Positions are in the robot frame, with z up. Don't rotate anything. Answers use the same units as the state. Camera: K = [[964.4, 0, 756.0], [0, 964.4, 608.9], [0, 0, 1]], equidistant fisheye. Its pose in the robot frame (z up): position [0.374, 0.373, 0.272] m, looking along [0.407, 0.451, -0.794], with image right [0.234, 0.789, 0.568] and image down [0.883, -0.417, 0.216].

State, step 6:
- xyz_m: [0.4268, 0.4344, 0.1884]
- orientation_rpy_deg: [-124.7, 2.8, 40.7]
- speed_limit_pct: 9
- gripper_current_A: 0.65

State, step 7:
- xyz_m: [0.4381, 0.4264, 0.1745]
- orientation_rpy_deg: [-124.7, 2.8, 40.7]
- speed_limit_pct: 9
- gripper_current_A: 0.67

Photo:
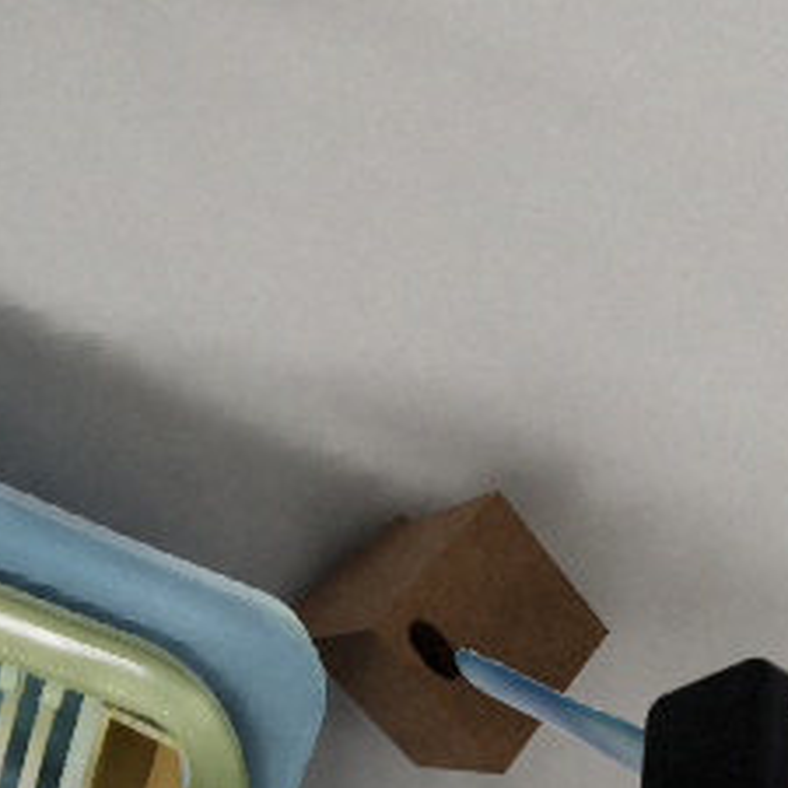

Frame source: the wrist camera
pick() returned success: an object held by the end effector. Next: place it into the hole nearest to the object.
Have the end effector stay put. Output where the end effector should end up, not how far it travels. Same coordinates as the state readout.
[0.4381, 0.4264, 0.1745]

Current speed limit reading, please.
9%
